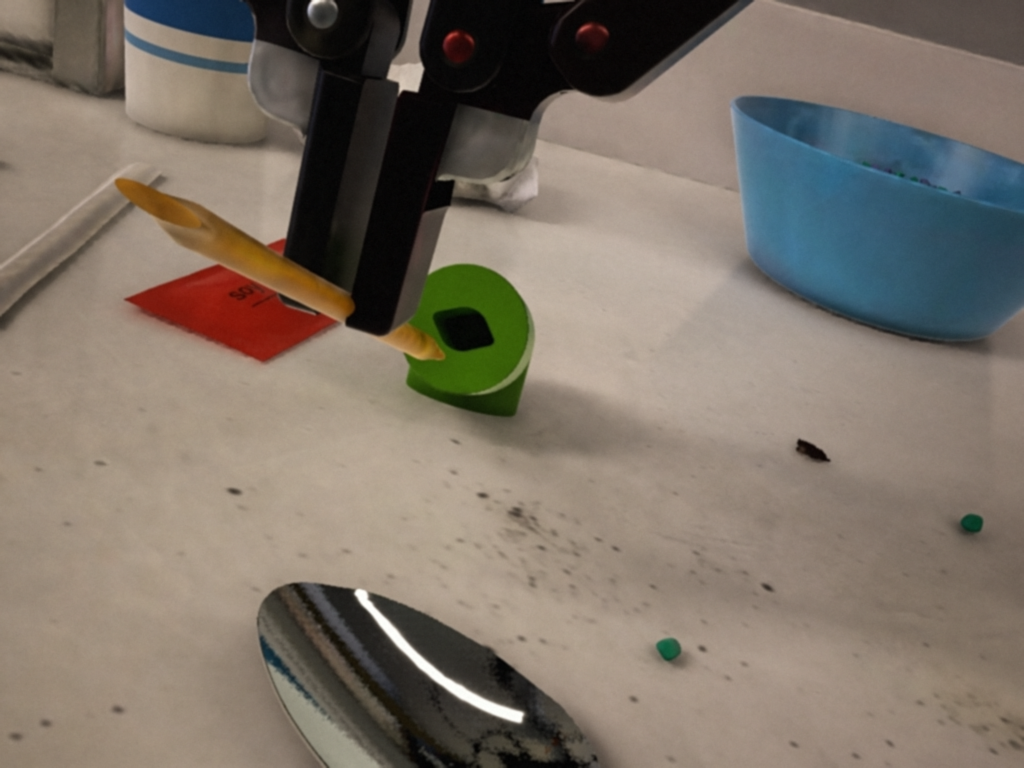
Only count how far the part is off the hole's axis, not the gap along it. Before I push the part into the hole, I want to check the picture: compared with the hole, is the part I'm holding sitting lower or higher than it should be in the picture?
lower
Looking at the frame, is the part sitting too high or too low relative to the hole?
Too low
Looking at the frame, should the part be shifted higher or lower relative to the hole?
Higher
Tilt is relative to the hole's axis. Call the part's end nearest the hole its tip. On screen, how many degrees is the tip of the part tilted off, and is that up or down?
2°, down
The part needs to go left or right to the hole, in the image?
Right
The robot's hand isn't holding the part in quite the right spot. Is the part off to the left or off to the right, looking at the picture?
It's off to the left.
